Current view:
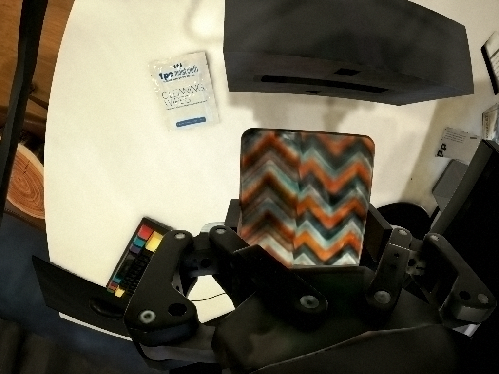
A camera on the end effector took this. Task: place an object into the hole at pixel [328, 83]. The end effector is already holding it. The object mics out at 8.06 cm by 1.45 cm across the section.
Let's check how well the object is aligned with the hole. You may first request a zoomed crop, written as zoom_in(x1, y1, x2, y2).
zoom_in(170, 10, 460, 300)
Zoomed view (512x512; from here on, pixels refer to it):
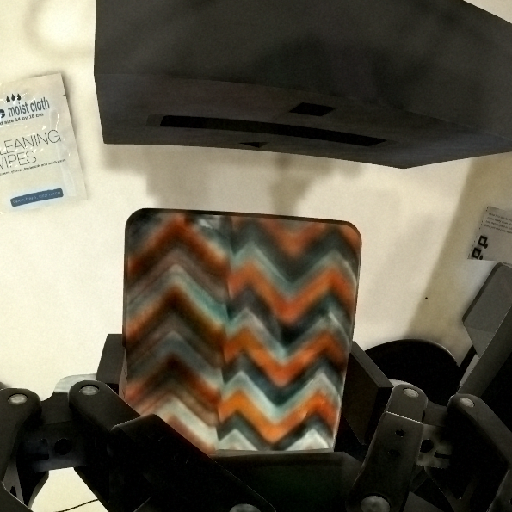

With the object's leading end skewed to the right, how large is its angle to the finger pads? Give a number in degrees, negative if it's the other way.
0
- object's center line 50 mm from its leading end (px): [238, 358]
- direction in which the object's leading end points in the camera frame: [0.03, -0.98, -0.19]
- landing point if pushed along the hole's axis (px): [247, 126]
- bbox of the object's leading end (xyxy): [133, 207, 357, 221]
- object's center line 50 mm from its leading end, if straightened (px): [241, 358]

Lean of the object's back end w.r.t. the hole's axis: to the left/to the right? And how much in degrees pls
left, 1°

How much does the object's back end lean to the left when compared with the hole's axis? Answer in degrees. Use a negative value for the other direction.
1

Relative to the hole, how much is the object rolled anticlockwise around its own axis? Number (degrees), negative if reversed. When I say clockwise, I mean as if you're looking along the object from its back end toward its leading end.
5
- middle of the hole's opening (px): [279, 129]
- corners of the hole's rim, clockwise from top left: [163, 115], [389, 140], [367, 146], [159, 126]
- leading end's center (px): [247, 213]

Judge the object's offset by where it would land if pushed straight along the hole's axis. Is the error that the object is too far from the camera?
No

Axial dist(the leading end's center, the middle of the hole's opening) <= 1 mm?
no
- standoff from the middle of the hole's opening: 29.9 mm
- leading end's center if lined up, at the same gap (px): [279, 215]

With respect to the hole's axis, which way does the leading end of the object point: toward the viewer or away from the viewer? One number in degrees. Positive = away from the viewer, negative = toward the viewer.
-1
